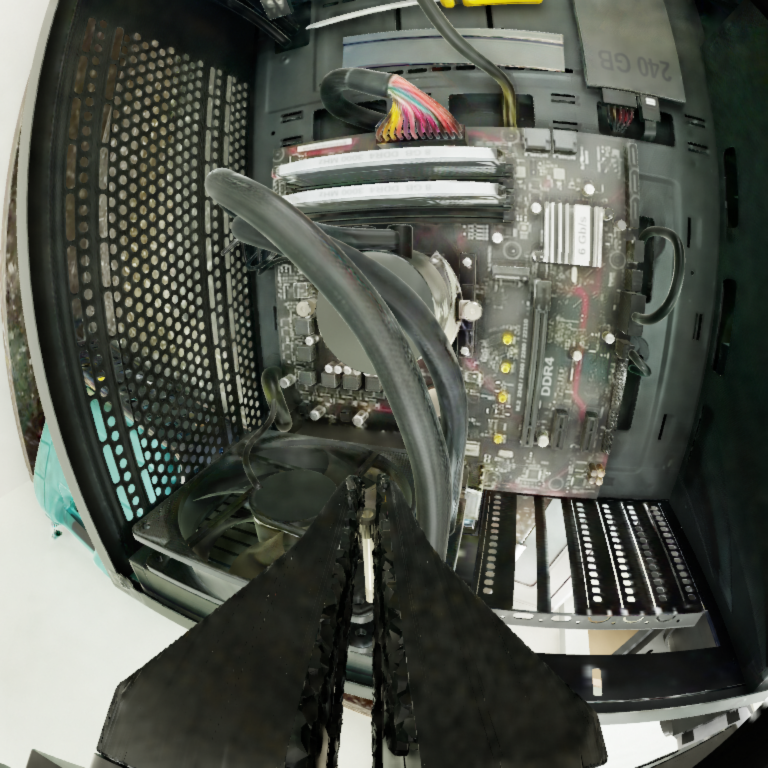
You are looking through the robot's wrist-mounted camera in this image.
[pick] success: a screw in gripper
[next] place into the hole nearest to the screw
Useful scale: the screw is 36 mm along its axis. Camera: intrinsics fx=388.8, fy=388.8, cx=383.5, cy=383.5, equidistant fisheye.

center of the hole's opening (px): (358, 600)
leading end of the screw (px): (371, 599)
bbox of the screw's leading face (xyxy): [366, 595, 376, 603]
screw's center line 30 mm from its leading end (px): (367, 531)
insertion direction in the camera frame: [0.01, 0.95, 0.32]
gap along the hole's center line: 9 mm
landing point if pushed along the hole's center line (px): (372, 615)
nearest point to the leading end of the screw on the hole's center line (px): (356, 584)

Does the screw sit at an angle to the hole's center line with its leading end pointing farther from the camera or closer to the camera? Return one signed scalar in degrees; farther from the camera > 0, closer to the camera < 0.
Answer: 0

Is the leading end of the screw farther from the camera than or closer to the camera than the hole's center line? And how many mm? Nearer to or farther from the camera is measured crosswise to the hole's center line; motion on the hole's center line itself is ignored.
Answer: closer, 7 mm

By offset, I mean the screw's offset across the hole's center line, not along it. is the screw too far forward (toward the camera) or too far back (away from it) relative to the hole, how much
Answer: too far forward, 7 mm

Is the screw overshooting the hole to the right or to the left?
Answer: right

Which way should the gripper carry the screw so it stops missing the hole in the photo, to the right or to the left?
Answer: It should carry it to the left.

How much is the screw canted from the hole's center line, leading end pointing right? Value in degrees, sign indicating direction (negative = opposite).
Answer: 0
